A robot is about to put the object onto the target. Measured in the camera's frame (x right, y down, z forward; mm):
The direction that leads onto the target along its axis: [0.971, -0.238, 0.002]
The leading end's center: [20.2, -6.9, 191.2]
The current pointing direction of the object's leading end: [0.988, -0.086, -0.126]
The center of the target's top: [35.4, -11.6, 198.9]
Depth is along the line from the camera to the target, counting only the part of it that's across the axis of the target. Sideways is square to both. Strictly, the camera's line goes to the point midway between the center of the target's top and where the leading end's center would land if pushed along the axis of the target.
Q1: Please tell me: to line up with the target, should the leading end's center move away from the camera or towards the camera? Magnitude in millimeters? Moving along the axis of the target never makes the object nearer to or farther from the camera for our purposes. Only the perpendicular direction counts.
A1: away, 7.6 mm

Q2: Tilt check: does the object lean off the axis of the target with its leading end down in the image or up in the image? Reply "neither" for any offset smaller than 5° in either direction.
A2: down

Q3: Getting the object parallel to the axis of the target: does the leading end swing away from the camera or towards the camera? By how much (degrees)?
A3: away, 8°

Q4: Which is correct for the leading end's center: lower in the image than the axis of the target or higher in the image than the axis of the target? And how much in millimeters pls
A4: lower, 0.8 mm
